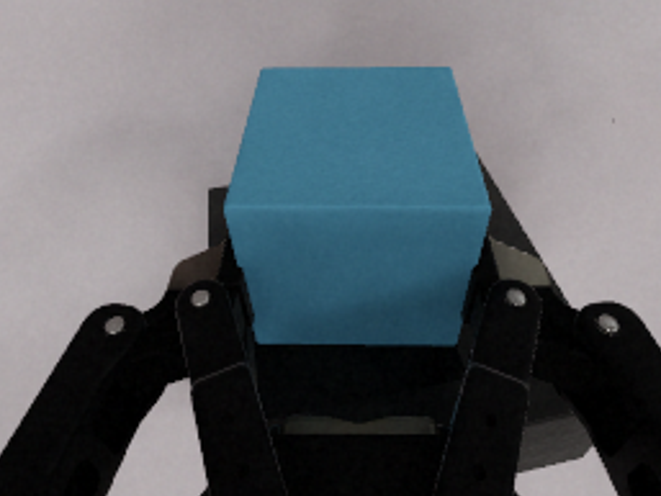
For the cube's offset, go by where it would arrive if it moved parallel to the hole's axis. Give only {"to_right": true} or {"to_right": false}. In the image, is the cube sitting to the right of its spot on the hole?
{"to_right": true}
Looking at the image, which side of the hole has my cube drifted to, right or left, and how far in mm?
Right, 4.7 mm
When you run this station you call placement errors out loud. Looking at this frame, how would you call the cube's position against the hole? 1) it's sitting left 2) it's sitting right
2
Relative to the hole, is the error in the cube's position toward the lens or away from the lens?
Away from the lens
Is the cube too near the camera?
No
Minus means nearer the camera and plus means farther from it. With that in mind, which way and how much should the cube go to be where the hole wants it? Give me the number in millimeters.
-12.0 mm
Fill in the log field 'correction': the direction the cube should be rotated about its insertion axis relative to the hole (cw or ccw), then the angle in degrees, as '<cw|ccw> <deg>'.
ccw 12
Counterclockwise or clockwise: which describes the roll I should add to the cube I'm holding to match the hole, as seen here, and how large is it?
Counterclockwise, 12°.
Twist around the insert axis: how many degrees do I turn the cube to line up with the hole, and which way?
12°, counterclockwise
